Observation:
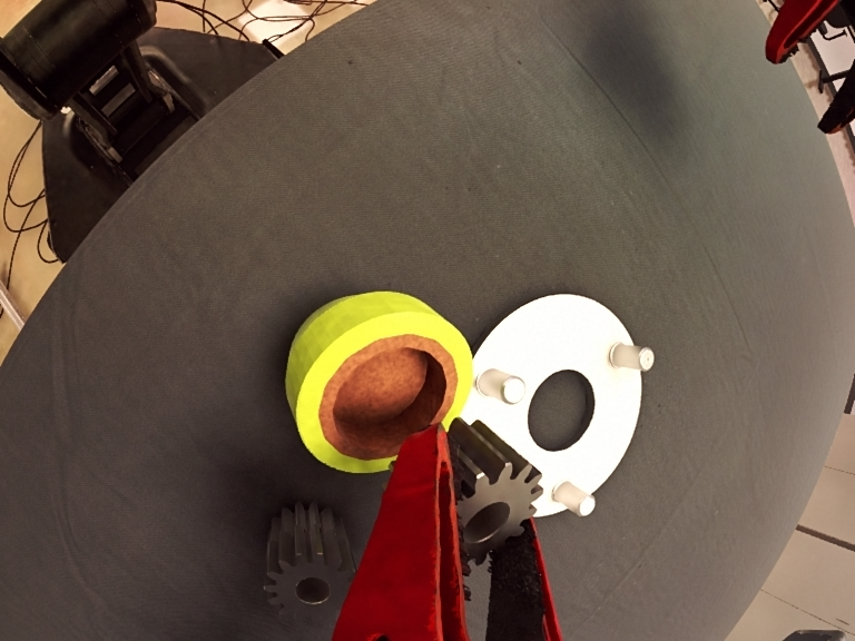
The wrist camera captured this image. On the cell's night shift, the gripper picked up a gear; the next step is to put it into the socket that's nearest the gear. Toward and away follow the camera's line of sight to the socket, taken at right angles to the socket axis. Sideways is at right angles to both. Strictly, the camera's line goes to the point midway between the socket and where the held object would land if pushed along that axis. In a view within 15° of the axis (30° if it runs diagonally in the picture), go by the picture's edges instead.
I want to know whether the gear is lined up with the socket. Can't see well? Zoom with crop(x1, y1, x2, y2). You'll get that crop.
crop(230, 280, 570, 620)
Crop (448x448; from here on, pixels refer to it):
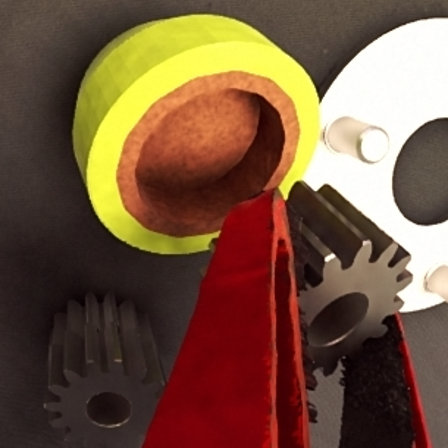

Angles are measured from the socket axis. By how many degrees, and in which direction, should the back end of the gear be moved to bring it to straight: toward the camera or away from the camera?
5°, away from the camera

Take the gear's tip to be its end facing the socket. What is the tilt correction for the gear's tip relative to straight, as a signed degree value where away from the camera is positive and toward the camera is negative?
-5°

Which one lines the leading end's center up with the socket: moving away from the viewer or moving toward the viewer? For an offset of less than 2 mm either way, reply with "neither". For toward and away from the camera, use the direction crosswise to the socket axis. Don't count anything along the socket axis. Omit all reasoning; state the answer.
toward
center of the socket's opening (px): x=213, y=161
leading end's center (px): x=279, y=253
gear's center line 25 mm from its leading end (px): x=337, y=319
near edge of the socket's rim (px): x=175, y=107
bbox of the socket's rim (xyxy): [135, 89, 284, 223]
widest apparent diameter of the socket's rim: 162 px
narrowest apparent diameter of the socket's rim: 119 px
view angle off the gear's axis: 50°
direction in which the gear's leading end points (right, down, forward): [-0.47, -0.32, 0.83]
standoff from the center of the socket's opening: 28 mm
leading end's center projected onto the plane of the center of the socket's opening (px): x=229, y=186
